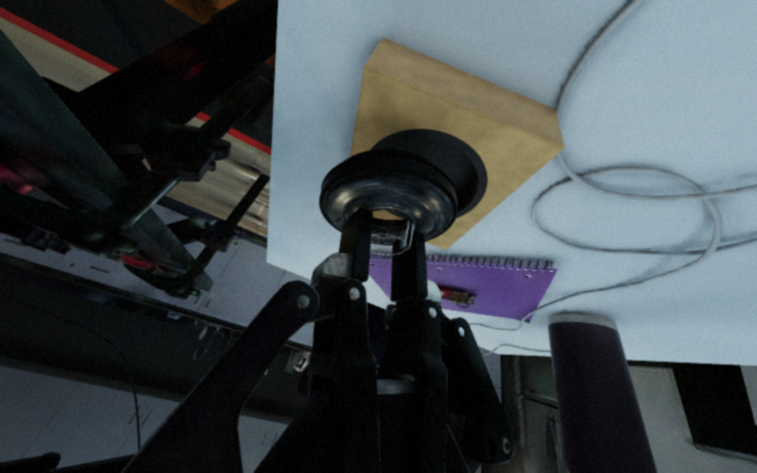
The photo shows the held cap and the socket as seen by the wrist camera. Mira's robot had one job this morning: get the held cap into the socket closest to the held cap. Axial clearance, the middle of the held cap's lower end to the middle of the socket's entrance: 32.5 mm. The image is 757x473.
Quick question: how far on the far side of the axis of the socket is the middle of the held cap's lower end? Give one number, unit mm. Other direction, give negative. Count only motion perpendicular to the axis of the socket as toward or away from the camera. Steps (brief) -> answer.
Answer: Leading end at (388, 195), socket at (420, 185)
Gap along the axis ≈ 32.5 mm
Pushed straight in, it lands at (399, 160)
Its miss has a component of 20.0 px towards the camera
Scale that way ≈ 1.09 px/mm
Offset = 20.0 / 1.09 = 18.3 mm
Answer: -18.3
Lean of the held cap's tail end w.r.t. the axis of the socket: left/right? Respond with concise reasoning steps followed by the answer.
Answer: Leading end at (388, 195)
30 mm back along its center line: (384, 239)
If it were straight, that would be at (375, 236)
The difference has a component of 9.3 px right
At about 1.85 px/mm, that's 9.3 / 1.85 = 5.0 mm
Its tail end leans asin(5.0 / 30) = 10° that way, so its leading end points left
Answer: right
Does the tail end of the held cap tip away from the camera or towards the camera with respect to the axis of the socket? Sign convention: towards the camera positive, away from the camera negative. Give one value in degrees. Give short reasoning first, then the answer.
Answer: If it were straight, the held cap would be seen about 49° from end-on
It's seen about 52° from end-on
Its tail end leans 52 - 49 = 3° away from the camera, so its leading end points towards the camera
Answer: -3
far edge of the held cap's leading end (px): (383, 224)
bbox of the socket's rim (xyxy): [369, 137, 478, 219]
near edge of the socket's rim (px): (436, 139)
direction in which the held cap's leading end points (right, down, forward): [0.09, -0.88, 0.46]
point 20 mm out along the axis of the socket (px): (415, 206)
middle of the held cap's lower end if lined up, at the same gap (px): (412, 220)
